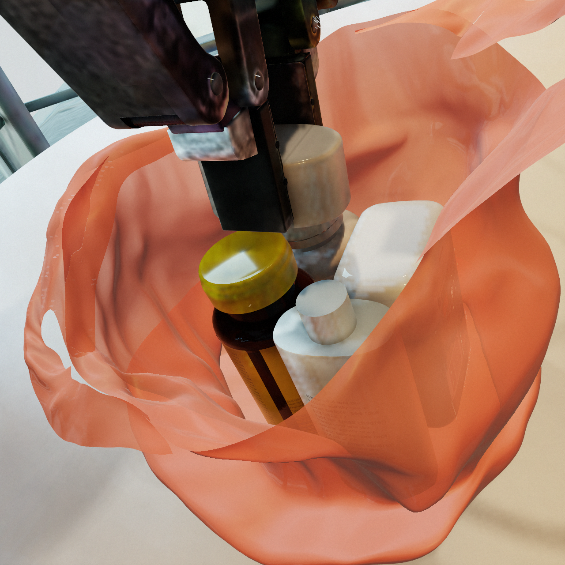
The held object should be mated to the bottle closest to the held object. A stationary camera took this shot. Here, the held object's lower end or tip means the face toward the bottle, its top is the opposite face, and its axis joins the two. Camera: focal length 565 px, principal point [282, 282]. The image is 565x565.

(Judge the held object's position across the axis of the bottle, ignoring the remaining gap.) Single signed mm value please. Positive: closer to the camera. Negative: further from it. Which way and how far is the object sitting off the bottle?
-10
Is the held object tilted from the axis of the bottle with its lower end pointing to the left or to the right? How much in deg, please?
Left, 7.1 degrees
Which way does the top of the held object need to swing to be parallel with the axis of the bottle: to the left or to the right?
Left
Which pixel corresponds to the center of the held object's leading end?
[279, 202]
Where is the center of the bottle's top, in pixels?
[320, 297]
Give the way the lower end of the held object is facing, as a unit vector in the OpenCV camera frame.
[0.20, 0.76, 0.62]
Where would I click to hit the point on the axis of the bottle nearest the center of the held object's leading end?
[289, 216]
